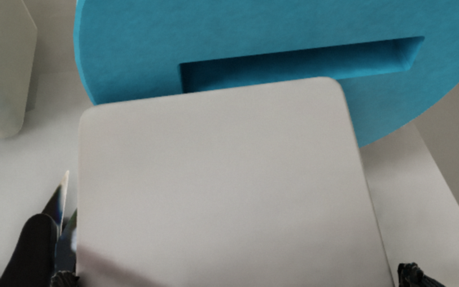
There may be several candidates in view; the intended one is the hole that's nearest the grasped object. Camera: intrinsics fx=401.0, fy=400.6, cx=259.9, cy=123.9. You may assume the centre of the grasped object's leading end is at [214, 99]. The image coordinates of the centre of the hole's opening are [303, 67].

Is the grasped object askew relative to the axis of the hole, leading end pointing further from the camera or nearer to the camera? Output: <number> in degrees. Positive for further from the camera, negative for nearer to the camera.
-13
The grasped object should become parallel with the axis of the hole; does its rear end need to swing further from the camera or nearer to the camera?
Nearer
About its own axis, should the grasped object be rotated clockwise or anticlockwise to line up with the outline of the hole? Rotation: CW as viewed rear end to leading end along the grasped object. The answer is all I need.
Clockwise
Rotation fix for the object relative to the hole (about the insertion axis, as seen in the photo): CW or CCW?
CW
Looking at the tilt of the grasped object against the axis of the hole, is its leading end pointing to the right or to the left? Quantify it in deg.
Right, 4°
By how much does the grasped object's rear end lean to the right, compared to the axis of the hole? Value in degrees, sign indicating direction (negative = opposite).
-4
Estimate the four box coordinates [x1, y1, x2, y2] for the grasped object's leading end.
[82, 72, 334, 124]
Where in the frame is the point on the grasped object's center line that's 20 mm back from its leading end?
[222, 166]
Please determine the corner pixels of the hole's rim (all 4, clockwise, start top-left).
[176, 63], [426, 35], [409, 70], [183, 98]
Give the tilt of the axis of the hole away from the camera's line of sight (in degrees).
49°
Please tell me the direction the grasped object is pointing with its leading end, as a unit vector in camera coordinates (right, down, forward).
[-0.15, -0.91, 0.38]
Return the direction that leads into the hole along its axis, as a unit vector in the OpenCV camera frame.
[-0.19, -0.80, 0.57]
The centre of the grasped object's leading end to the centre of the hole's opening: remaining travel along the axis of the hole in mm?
4 mm
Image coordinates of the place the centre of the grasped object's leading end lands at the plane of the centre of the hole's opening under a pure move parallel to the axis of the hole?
[212, 88]
